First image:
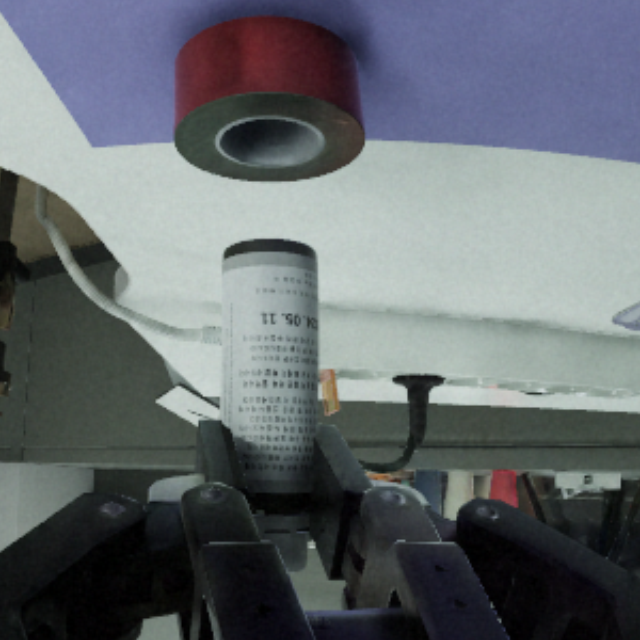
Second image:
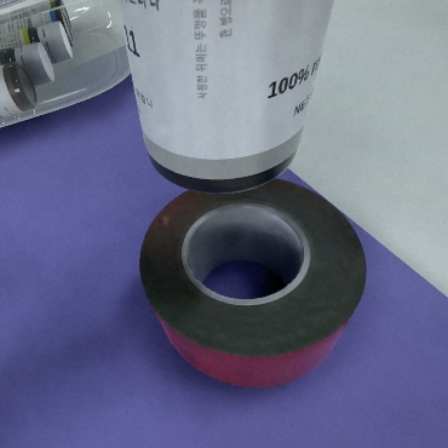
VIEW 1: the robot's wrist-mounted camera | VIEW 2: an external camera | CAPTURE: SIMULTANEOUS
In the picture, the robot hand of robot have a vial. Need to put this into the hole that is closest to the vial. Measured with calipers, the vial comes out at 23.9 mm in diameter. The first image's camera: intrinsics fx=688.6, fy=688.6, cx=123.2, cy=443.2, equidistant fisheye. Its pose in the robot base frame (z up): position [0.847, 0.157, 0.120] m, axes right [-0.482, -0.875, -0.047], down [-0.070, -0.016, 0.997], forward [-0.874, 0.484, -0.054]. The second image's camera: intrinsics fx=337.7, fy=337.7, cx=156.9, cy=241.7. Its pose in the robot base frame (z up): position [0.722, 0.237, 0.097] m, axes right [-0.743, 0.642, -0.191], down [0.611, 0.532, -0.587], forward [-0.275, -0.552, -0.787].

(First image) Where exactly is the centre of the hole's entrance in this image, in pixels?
(270, 143)
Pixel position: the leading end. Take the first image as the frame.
(270, 249)
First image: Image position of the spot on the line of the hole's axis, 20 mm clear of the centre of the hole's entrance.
(271, 210)
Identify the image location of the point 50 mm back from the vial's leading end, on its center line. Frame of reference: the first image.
(268, 452)
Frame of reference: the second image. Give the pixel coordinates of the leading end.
(220, 147)
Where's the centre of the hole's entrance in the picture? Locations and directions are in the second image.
(242, 248)
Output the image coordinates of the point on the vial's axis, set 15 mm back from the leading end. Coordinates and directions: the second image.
(221, 50)
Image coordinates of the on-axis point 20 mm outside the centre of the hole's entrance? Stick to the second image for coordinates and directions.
(243, 189)
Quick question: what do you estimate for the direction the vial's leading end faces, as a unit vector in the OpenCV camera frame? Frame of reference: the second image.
[0.13, 0.62, 0.77]
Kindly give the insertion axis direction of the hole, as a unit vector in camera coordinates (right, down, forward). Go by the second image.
[0.19, 0.59, 0.79]
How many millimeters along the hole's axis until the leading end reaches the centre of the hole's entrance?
33 mm
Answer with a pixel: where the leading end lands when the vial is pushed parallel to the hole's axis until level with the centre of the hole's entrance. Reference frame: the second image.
(226, 258)
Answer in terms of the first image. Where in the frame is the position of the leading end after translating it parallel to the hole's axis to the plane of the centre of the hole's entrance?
(268, 135)
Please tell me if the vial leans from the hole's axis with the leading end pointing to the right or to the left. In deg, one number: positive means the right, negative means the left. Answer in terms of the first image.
0
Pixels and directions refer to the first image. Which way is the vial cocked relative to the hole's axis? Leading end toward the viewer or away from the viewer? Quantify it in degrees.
Toward, 4°
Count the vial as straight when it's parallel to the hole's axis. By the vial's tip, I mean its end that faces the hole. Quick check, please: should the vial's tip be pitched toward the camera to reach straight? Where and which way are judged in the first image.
No
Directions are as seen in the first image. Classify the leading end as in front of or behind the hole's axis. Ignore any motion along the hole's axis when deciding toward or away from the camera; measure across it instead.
In front
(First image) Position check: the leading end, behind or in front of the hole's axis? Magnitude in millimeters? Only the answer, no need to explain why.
In front, 5 mm
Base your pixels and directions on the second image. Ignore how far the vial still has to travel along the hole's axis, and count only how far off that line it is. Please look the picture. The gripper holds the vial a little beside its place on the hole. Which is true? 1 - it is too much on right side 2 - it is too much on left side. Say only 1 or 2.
2
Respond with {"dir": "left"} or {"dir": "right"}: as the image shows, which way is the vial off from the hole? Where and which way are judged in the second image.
{"dir": "left"}
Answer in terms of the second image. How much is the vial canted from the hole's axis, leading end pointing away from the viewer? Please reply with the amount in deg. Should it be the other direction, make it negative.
-2
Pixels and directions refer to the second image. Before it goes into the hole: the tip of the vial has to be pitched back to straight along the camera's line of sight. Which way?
Away from the lens
